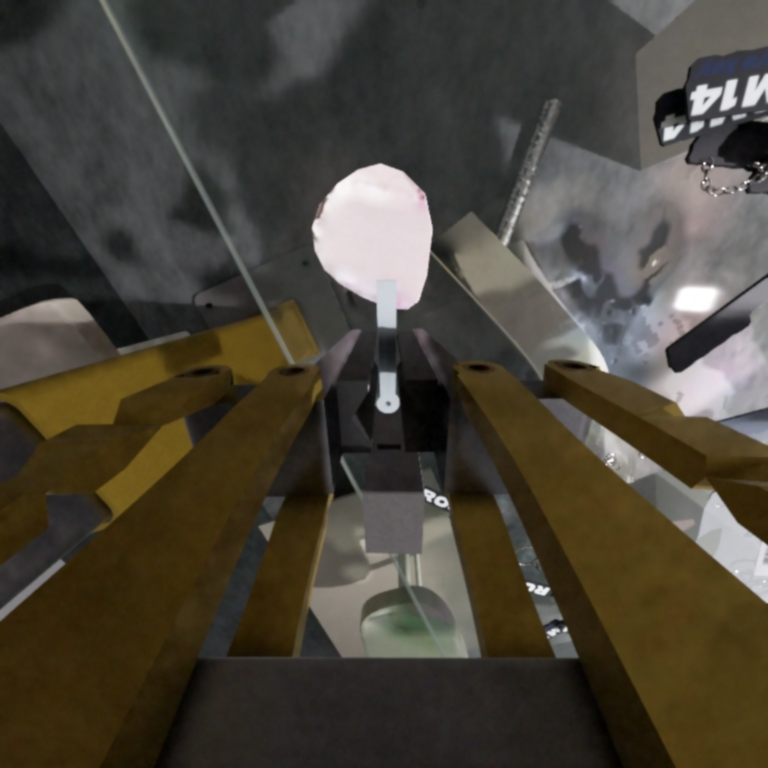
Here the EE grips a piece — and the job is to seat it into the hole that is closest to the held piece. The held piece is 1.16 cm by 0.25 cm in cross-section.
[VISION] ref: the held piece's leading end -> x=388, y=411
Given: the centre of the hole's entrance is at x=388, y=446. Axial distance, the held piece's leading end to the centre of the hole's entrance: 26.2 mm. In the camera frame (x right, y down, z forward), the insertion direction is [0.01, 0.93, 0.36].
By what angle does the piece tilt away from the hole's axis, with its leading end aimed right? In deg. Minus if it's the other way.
0
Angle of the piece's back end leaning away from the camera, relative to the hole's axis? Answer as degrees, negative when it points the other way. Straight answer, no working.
-8
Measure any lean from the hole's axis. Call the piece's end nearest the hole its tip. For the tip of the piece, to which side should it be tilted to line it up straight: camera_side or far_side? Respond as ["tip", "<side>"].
["tip", "camera_side"]
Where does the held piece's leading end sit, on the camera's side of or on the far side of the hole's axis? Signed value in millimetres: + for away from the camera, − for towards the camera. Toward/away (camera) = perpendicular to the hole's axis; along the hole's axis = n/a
-6.3
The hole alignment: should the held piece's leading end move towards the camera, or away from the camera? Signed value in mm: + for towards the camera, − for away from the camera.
-6.3
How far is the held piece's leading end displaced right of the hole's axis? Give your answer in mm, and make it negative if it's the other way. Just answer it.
-0.3
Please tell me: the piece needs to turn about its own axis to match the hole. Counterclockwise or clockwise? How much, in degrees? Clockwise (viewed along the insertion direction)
Clockwise, 1°
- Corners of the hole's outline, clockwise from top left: x=377, y=444, x=401, y=444, x=401, y=449, x=376, y=449
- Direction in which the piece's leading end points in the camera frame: [0.02, 0.87, 0.49]
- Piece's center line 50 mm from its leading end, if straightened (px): x=387, y=315
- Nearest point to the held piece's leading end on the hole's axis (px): x=388, y=406
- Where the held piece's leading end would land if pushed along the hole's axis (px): x=388, y=453
